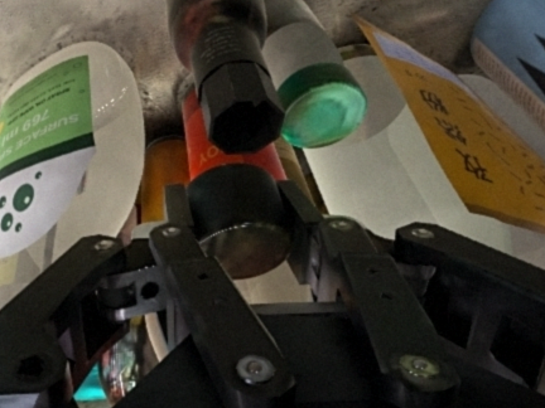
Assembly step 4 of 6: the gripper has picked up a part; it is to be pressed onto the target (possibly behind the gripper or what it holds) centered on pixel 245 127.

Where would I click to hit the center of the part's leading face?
[228, 195]
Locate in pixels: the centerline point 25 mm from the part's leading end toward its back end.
[241, 253]
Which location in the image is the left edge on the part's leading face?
[182, 207]
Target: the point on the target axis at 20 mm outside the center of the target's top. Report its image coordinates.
[257, 165]
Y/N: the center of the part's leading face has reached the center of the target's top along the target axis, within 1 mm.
no
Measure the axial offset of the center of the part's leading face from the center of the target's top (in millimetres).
20 mm
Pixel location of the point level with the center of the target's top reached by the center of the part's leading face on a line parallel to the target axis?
[220, 157]
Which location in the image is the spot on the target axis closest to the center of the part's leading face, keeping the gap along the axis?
[257, 165]
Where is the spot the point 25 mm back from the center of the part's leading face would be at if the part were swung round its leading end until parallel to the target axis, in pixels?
[241, 253]
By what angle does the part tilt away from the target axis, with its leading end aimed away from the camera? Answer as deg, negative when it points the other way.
0
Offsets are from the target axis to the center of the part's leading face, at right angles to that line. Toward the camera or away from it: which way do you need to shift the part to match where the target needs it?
Toward
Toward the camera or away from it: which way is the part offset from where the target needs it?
Away
